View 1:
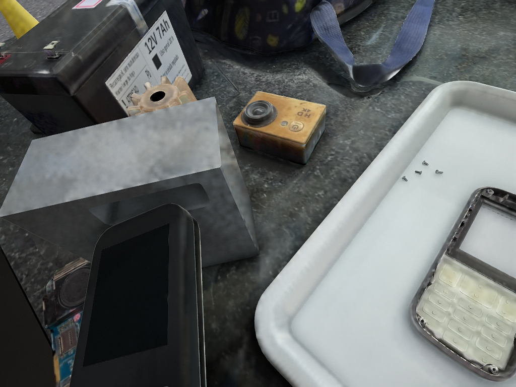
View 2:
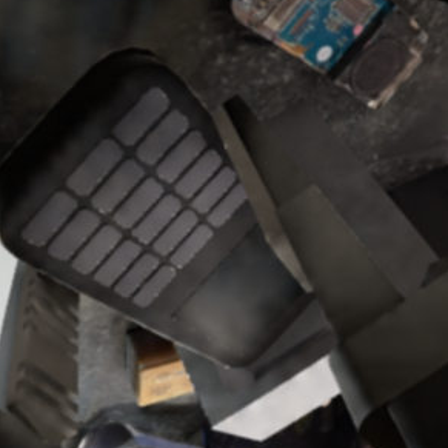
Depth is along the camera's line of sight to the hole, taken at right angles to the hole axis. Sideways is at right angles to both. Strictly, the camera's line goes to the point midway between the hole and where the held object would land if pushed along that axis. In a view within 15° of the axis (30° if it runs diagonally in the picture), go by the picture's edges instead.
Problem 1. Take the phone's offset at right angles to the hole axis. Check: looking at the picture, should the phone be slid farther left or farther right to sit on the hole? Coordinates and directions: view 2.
Farther left
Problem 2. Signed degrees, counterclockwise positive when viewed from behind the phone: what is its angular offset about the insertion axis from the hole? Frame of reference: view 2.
+13
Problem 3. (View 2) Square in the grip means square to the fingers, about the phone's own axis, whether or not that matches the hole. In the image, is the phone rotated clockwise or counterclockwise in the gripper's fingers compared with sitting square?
counterclockwise
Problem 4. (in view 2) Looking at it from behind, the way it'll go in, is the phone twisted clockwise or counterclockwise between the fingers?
counterclockwise
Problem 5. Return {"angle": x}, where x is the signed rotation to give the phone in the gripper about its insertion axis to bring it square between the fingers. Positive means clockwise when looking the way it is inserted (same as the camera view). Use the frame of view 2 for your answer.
{"angle": 16}
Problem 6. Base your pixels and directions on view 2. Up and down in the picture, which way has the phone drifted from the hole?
Up
